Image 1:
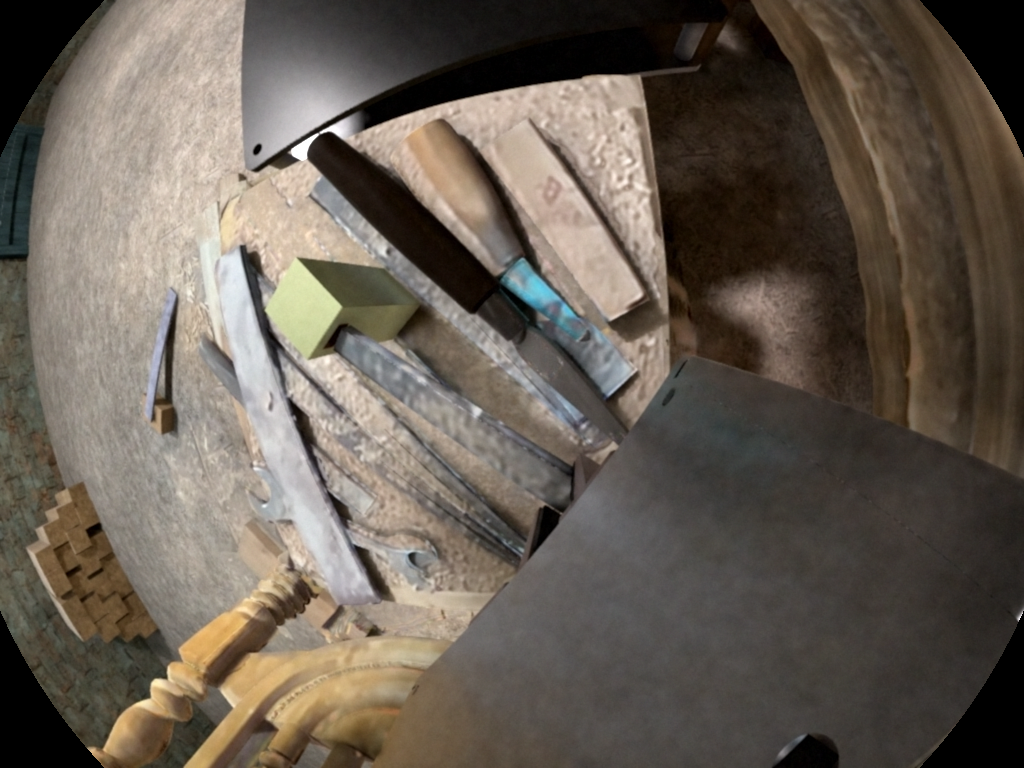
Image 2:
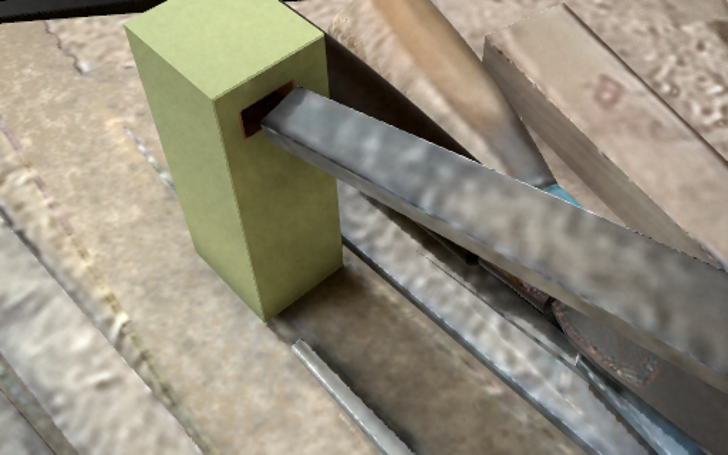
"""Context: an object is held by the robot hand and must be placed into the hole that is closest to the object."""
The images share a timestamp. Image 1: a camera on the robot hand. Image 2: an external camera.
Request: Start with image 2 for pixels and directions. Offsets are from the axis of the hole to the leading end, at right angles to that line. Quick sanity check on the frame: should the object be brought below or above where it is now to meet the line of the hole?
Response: Below
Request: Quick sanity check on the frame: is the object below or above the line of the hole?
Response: Above
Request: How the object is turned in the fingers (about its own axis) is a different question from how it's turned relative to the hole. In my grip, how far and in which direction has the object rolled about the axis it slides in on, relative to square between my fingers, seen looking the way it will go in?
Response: 14° counterclockwise
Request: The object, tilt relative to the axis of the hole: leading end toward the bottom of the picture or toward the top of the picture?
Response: down
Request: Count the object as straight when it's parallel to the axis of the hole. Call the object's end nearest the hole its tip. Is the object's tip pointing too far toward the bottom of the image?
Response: Yes
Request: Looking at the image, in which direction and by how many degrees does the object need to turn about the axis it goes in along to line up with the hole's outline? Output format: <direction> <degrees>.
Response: clockwise 12
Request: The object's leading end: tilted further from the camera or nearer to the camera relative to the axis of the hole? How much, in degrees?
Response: 4° nearer
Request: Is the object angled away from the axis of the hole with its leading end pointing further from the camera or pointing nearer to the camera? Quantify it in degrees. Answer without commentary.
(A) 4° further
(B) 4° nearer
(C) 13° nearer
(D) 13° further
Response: B
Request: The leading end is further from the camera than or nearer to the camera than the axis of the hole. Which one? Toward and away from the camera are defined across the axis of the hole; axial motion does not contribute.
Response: further
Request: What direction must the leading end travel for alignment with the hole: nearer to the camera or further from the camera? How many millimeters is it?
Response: 1 mm nearer
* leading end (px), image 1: (340, 336)
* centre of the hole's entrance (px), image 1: (335, 336)
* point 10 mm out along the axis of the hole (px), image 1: (348, 349)
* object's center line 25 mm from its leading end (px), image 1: (378, 363)
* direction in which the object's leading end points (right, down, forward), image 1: [-0.84, -0.54, 0.05]
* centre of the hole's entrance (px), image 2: (268, 109)
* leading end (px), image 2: (280, 112)
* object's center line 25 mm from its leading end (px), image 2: (363, 152)
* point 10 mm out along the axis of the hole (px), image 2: (294, 131)
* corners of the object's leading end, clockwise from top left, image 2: (292, 82), (300, 102), (268, 141), (258, 122)
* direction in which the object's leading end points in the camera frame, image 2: [-0.81, -0.43, 0.41]
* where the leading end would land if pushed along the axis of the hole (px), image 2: (274, 107)
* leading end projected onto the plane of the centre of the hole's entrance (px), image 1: (337, 333)
